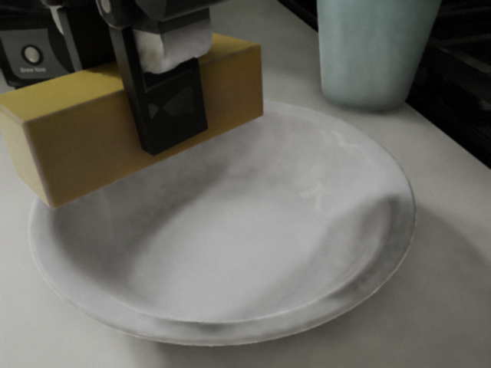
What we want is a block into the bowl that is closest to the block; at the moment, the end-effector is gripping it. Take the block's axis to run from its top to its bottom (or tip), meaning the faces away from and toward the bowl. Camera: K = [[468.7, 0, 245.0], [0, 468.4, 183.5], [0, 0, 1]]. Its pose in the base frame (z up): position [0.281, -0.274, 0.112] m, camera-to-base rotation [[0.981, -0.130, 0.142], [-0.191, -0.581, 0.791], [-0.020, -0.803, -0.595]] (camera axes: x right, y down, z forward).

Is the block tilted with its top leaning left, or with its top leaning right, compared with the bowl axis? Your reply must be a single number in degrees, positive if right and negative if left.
-2

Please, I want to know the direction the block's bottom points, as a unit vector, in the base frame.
[0.03, -0.08, -1.00]

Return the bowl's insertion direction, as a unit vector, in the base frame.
[0.00, 0.00, -1.00]

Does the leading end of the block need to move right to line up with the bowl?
yes

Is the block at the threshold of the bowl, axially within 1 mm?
no

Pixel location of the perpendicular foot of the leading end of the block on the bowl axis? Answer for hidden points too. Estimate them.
[219, 135]

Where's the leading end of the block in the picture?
[151, 144]

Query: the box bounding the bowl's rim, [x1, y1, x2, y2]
[39, 103, 400, 325]

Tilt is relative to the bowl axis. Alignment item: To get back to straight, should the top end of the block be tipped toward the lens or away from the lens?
The top end should be tipped 4° toward the lens.

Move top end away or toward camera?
toward

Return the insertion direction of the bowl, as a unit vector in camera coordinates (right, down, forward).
[0.02, 0.80, 0.60]

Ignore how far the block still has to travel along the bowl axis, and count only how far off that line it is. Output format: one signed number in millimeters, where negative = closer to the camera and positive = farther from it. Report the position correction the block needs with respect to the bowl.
1.3

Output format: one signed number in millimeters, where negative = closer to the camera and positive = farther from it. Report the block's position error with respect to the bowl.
-1.3

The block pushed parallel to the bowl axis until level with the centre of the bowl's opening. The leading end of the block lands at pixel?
[159, 190]
